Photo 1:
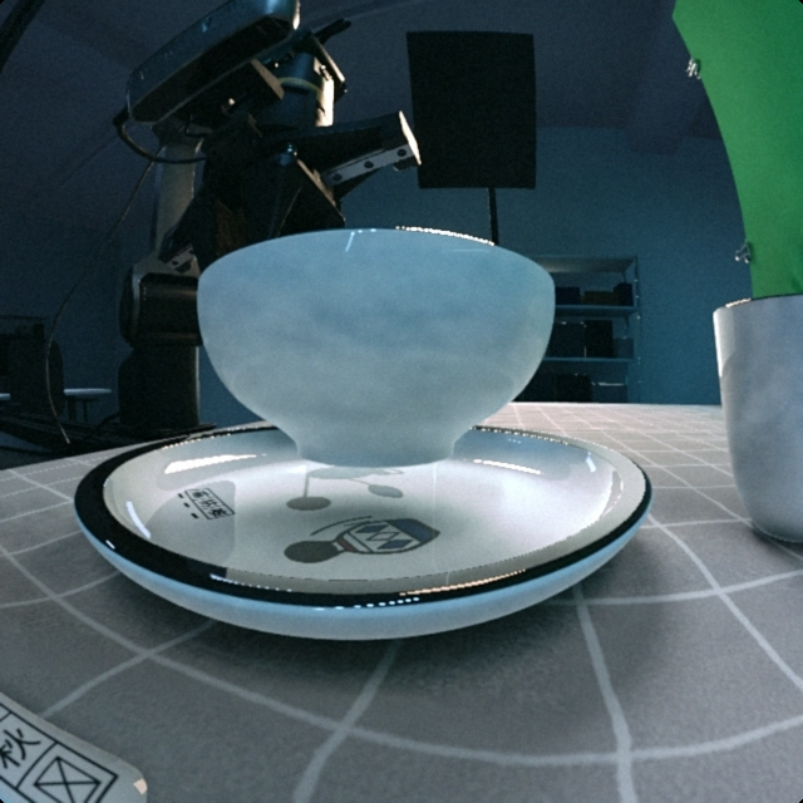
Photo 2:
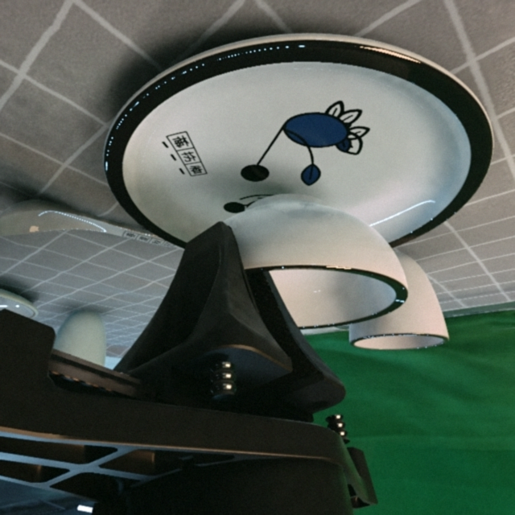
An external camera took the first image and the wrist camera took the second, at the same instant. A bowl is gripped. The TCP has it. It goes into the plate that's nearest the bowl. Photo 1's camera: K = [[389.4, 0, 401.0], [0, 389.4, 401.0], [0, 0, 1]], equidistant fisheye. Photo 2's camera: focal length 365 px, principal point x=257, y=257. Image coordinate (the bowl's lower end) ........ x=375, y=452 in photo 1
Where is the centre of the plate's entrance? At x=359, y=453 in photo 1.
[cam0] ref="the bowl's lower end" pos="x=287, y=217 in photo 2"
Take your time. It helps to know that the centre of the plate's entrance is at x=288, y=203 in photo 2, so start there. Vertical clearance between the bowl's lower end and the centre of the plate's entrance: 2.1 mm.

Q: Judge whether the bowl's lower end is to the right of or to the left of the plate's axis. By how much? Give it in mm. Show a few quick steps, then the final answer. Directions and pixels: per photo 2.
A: Leading end at x=287, y=217, plate at x=288, y=203
Gap along the axis ≈ 2.1 mm
Pushed straight in, it lands at x=287, y=214
Its miss has a component of 1.6 px to the left
Scale that way ≈ 1.8 px/mm
Offset = 1.6 / 1.8 = 0.9 mm
So: left, 0.9 mm
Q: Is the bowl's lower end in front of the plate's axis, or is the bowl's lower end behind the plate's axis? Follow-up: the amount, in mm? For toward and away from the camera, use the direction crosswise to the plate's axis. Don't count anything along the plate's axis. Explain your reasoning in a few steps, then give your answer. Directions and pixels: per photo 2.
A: Photo 2: leading end at x=287, y=217, plate at x=288, y=203
Photo 1: leading end at x=375, y=452, plate at x=359, y=453
Let g be the gap along the axis, d the offset away from photo 2's camera, and s the offset to the right in photo 2
s ≈ -0.9 mm
In photo 2 it looks 7.6 mm out along the axis: 0.86 g + 0.51 d = 7.6
In photo 1 it looks 0.1 mm out along the axis: 0.98 g - 0.17 d + 0.11 s = 0.1
Solving: g = 2.2 mm, d = 11.3 mm
So: behind, 11.3 mm
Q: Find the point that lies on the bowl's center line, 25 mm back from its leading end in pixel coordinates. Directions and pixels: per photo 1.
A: x=375, y=376
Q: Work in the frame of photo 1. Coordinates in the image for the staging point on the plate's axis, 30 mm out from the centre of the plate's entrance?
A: x=358, y=368
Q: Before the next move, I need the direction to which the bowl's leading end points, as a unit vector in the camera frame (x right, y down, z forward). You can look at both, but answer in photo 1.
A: [-0.01, 1.00, 0.04]
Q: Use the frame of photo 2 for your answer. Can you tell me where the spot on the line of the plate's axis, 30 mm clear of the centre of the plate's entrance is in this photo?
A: x=289, y=254
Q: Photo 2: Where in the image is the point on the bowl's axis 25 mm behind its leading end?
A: x=289, y=257
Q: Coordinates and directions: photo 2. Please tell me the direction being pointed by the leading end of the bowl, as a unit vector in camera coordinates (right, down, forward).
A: [-0.01, -0.92, 0.40]
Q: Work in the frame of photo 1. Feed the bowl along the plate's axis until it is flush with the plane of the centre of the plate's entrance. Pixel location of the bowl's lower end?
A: x=375, y=458
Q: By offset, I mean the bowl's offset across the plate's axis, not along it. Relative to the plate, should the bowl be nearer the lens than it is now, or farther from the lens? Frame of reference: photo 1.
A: Farther
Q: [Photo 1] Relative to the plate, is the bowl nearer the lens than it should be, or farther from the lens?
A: Nearer
